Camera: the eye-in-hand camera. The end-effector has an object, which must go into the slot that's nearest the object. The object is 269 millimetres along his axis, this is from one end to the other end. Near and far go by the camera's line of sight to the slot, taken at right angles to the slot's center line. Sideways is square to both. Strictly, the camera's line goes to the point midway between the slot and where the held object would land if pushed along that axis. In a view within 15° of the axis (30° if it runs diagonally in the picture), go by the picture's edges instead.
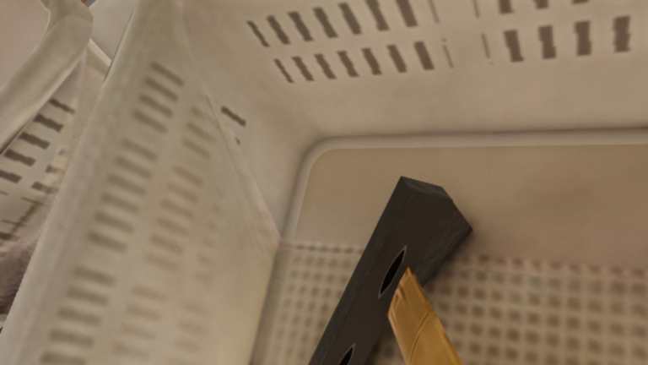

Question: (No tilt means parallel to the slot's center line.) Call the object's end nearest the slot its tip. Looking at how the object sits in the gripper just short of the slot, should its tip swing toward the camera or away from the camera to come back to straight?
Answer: Its tip should swing 13° toward the camera.
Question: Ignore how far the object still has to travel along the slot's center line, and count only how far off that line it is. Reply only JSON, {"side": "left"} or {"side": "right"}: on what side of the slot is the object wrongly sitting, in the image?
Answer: {"side": "left"}
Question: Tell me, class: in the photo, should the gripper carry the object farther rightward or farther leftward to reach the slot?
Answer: It should carry it farther rightward.
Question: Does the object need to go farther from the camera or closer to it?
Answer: Farther from the camera, by 6.3 mm.
